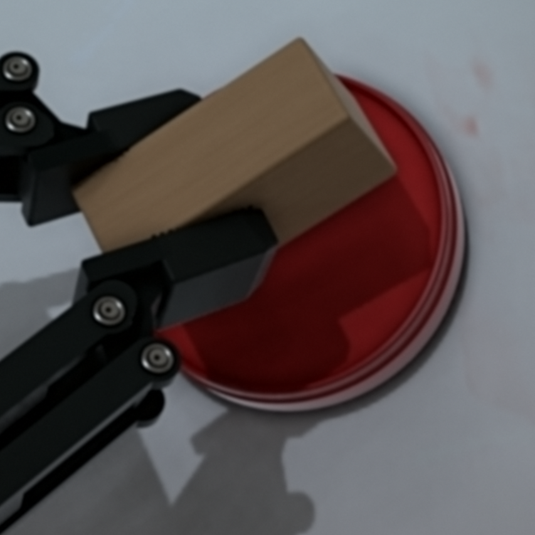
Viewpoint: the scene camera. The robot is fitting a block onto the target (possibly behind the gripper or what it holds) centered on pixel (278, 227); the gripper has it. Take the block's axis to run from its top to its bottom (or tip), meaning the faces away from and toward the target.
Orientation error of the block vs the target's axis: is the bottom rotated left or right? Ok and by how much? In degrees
3° right
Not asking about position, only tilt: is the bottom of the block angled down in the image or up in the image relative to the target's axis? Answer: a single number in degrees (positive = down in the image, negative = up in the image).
-1
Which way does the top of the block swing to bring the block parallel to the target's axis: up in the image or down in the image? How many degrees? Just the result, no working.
1° up
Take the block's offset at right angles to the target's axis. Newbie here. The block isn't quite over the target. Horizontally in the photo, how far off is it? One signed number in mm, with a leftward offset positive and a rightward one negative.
-3.6 mm
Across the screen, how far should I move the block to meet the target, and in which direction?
3.6 mm to the left
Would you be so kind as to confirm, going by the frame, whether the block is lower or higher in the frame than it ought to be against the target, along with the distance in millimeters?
Lower, 2.0 mm
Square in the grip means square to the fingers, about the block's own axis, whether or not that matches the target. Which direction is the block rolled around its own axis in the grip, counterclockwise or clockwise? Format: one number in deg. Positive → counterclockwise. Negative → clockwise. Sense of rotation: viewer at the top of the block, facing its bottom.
1
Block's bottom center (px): [266, 204]
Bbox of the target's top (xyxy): [120, 70, 448, 395]
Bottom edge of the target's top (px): [283, 396]
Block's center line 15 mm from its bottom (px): [236, 179]
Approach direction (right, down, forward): [0.37, 0.29, 0.89]
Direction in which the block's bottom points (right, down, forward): [0.41, 0.26, 0.88]
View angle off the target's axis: 23°
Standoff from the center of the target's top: 19.7 mm
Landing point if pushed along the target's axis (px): [297, 235]
